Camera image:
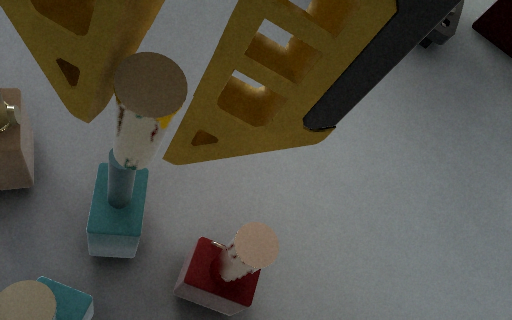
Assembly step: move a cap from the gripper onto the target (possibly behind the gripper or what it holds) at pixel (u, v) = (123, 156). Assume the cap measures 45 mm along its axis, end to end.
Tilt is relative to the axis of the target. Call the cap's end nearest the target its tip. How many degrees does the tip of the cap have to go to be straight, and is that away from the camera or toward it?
10°, toward the camera

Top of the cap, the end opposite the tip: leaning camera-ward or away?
Camera-ward

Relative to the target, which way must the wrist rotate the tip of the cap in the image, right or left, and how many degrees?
Right, 2 degrees

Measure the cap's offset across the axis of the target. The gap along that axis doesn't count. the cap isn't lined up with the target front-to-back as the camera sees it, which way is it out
forward, toward the camera

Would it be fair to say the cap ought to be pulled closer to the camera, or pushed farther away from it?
pushed

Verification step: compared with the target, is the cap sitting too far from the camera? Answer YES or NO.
NO

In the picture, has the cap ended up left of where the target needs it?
No
